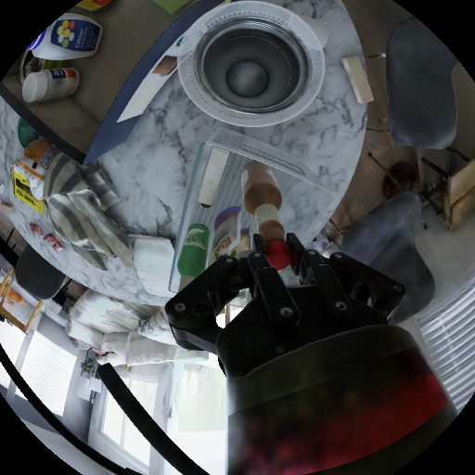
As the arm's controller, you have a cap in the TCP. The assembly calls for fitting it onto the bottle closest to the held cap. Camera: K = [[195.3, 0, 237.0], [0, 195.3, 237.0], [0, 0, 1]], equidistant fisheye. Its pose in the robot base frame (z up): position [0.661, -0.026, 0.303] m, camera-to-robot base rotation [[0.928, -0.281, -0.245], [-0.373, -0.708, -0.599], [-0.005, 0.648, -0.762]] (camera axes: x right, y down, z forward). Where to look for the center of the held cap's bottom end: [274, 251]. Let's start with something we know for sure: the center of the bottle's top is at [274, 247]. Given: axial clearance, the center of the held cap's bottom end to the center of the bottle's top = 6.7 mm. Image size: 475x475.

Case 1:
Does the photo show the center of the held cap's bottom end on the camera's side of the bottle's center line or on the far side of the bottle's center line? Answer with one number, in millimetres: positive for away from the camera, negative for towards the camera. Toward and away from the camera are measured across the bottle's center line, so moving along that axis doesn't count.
-1.9

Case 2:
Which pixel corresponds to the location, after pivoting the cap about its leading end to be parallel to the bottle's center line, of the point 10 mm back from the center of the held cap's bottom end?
[276, 259]

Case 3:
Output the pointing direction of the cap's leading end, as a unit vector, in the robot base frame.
[0.00, 0.01, -1.00]

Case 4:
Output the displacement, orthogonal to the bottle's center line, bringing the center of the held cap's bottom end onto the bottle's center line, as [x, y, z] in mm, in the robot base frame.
[0.1, -1.9, 0.0]

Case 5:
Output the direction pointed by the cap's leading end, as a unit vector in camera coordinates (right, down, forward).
[0.00, -0.65, 0.76]

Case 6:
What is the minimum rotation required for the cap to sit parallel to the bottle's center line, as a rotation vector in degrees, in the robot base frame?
[-1, 0, 0]

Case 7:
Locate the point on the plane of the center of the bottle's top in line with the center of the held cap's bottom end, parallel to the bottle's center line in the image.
[273, 246]

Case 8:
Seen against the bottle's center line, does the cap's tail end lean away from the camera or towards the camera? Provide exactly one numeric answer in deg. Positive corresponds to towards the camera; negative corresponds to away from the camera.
-1
